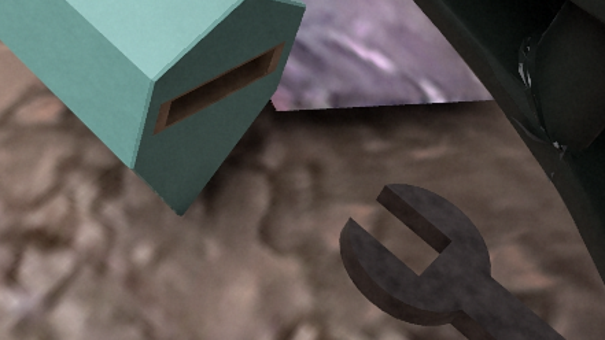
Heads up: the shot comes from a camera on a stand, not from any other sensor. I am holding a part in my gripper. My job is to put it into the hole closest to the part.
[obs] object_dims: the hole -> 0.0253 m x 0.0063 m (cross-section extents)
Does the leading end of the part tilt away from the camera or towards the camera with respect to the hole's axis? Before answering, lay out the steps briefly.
If it were straight, the part would be seen about 75° from end-on
It's seen about 82° from end-on
Its tail end leans 82 - 75 = 7° away from the camera, so its leading end points towards the camera
Answer: towards
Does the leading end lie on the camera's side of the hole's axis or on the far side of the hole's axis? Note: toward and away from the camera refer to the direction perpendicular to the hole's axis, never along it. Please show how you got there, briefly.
Leading end at [363, 208], hole at [221, 86]
Gap along the axis ≈ 34.4 mm
Pushed straight in, it lands at [213, 74]
Its miss has a component of 14.4 px towards the camera
Scale that way ≈ 2.48 px/mm
Offset = 14.4 / 2.48 = 5.8 mm
Answer: camera's side
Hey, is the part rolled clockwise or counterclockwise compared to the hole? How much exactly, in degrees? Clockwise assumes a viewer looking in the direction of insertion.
clockwise, 1 degree
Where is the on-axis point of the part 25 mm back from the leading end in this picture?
[492, 318]
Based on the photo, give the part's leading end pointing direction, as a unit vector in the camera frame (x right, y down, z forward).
[-0.73, -0.62, 0.29]
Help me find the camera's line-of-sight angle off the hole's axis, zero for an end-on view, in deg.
65 degrees
